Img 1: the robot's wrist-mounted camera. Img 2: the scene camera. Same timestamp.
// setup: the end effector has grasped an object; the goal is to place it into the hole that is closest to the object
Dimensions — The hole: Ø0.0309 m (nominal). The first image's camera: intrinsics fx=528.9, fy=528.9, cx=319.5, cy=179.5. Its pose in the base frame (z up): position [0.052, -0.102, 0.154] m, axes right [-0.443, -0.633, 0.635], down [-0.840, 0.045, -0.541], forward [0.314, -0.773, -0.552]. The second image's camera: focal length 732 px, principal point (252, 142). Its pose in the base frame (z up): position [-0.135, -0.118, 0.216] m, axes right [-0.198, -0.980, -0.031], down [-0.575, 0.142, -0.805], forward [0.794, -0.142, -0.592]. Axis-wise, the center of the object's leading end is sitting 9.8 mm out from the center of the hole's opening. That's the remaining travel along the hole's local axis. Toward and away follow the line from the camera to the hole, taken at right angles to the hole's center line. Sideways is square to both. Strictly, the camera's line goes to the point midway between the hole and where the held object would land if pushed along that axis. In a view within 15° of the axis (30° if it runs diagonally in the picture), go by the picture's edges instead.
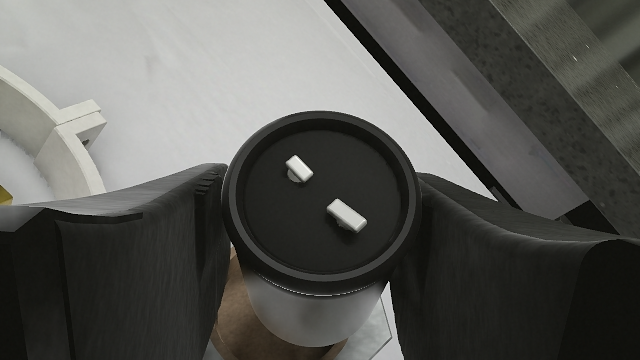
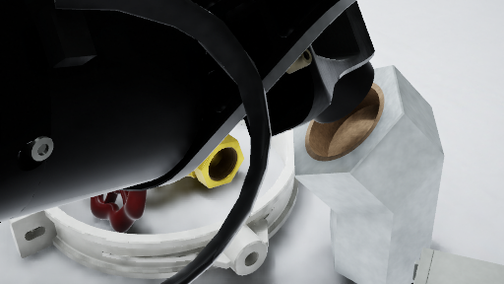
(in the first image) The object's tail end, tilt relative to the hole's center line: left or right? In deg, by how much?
left, 1°

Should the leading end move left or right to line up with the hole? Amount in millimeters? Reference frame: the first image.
left, 6.9 mm

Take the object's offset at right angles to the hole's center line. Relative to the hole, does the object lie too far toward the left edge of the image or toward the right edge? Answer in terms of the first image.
It lies too far toward the right edge.

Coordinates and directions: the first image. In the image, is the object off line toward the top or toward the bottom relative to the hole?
Toward the top

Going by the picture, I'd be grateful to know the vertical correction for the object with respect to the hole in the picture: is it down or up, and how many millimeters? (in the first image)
Down, 2.0 mm

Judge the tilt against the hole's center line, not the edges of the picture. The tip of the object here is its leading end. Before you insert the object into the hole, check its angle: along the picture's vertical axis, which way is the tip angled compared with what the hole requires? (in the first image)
Down

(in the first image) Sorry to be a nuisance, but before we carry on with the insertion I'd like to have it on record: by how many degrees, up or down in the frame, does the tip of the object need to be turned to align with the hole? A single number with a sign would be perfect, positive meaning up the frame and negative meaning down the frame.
+2°
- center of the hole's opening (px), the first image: (280, 301)
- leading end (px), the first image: (313, 281)
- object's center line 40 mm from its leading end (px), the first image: (321, 203)
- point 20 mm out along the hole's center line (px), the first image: (280, 277)
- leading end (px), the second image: (343, 93)
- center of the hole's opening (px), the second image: (343, 120)
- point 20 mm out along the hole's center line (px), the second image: (308, 86)
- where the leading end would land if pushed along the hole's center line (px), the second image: (359, 109)
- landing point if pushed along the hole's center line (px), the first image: (310, 292)
